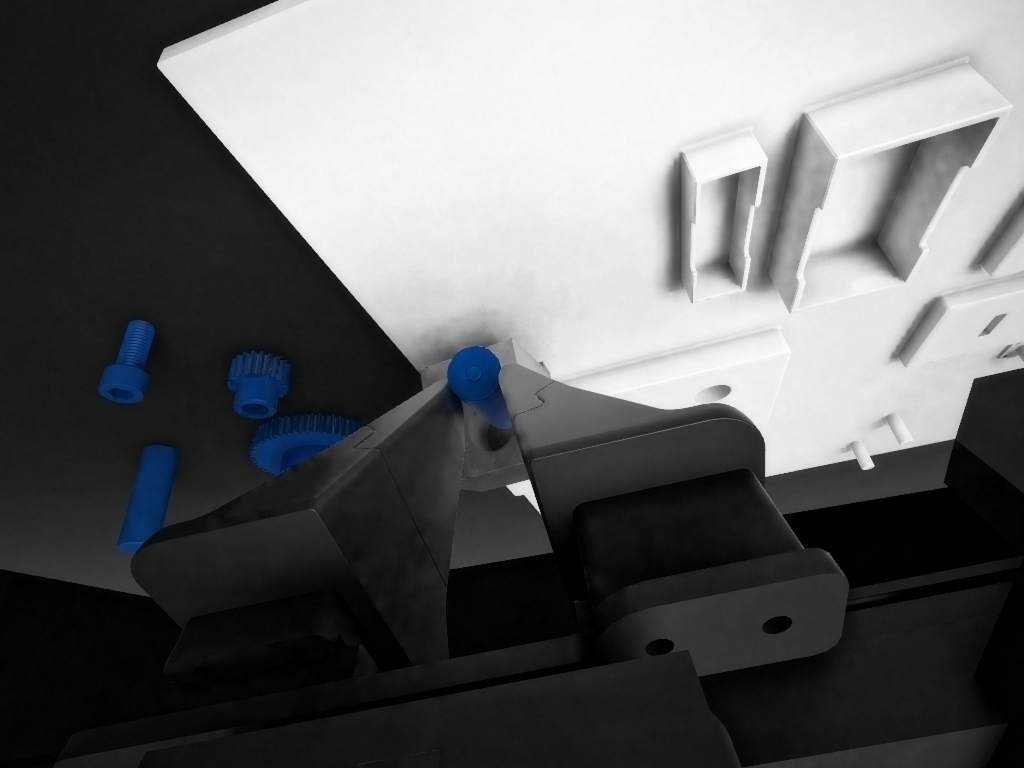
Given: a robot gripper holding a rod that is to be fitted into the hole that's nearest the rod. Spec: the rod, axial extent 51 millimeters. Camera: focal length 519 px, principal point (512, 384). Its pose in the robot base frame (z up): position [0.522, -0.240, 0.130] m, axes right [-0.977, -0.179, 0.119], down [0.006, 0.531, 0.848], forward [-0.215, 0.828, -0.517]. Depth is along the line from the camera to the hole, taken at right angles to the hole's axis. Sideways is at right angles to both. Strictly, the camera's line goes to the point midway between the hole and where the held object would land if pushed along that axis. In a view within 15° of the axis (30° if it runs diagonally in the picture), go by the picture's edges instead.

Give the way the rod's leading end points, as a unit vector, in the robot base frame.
[-0.34, 0.89, -0.29]
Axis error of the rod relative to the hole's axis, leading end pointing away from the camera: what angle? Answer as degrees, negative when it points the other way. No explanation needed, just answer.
11
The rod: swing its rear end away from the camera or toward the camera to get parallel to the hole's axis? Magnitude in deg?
away, 11°
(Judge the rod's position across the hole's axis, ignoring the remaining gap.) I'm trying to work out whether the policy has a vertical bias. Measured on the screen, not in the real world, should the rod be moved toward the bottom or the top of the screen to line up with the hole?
Bottom
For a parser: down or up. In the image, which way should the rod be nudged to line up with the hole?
down
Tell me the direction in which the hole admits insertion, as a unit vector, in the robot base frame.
[-0.52, 0.82, -0.23]
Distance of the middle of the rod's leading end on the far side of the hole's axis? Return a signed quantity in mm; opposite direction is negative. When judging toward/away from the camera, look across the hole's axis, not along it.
-2.2
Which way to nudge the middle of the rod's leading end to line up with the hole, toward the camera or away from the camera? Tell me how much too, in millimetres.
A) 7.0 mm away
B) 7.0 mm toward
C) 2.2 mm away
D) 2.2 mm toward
C
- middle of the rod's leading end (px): (504, 408)
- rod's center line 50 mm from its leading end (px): (474, 372)
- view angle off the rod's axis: 14°
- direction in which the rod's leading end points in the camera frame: [0.14, 0.23, 0.96]
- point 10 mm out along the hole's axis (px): (479, 421)
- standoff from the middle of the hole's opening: 1.6 mm
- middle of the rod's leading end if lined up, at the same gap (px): (488, 425)
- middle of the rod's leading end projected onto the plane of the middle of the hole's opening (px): (505, 409)
